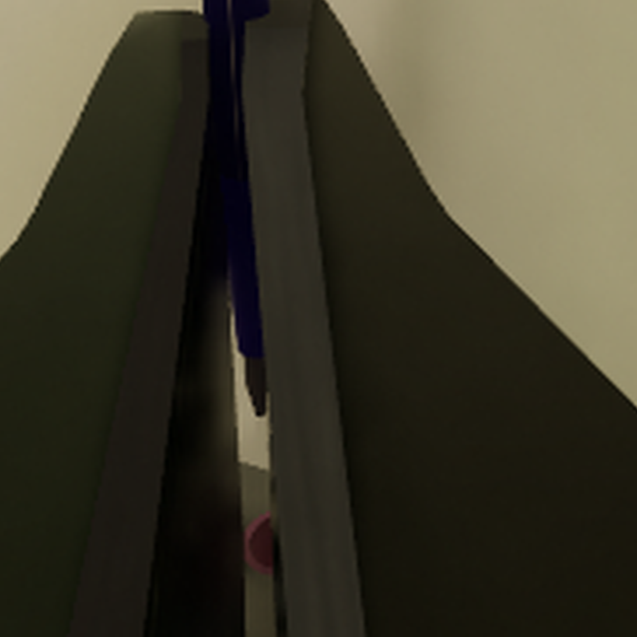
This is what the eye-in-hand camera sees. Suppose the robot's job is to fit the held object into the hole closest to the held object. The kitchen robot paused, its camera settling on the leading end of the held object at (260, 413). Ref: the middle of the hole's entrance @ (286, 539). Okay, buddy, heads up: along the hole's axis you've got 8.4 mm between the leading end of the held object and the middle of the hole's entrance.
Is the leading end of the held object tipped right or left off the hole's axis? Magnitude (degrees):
8.4° left
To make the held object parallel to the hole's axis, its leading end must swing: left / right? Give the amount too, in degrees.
8.4° right
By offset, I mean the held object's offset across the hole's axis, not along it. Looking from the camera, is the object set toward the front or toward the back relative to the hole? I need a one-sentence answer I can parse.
It is set toward the back.
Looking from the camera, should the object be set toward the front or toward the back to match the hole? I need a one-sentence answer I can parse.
It should be set toward the front.
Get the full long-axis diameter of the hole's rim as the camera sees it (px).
76
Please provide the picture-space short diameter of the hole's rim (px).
56
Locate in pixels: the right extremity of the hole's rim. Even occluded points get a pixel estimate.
(322, 530)
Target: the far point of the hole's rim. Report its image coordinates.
(279, 512)
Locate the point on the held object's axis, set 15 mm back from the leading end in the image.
(249, 223)
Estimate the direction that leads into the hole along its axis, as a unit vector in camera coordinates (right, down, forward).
[0.19, 0.89, 0.41]
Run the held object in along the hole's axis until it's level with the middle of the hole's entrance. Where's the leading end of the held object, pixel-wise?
(283, 508)
